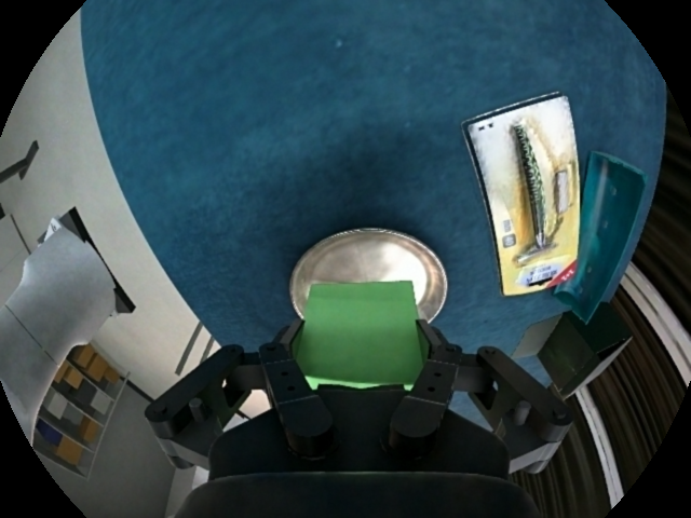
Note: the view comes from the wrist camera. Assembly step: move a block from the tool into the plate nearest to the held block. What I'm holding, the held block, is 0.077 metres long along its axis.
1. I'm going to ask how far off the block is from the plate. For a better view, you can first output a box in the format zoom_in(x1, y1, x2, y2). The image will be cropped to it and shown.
zoom_in(170, 160, 510, 500)
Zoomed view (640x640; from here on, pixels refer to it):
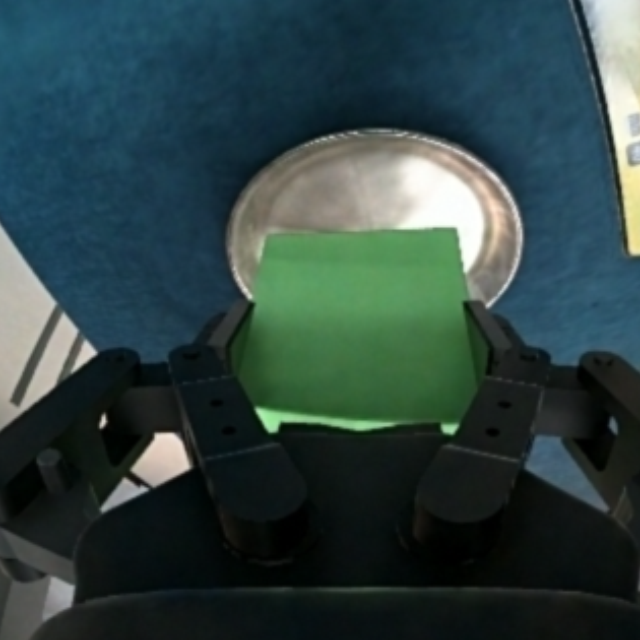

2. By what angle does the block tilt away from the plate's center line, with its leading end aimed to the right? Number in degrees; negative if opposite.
-1

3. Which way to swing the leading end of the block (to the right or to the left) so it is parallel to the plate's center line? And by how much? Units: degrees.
1° right

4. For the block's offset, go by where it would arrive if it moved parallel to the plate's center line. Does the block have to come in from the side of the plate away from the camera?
No

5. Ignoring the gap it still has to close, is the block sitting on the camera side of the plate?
Yes

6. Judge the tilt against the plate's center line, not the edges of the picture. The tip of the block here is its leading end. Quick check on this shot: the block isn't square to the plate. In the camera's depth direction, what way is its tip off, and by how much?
Away from the camera, 3°

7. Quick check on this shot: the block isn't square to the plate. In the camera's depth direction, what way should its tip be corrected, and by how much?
Toward the camera, 3°

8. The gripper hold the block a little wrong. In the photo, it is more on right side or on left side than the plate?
Left side

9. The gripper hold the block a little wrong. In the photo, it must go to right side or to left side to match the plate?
Right side

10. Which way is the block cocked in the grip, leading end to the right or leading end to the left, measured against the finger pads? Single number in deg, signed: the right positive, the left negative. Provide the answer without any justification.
-2
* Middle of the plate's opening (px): (375, 262)
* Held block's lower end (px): (361, 288)
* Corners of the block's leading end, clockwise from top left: (263, 231), (456, 225), (441, 331), (283, 336)
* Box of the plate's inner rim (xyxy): [232, 138, 514, 344]
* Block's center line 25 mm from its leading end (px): (363, 336)
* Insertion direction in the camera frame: [0.03, -0.59, 0.81]
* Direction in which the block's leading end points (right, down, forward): [0.02, -0.54, 0.84]
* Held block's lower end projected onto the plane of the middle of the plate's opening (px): (360, 243)
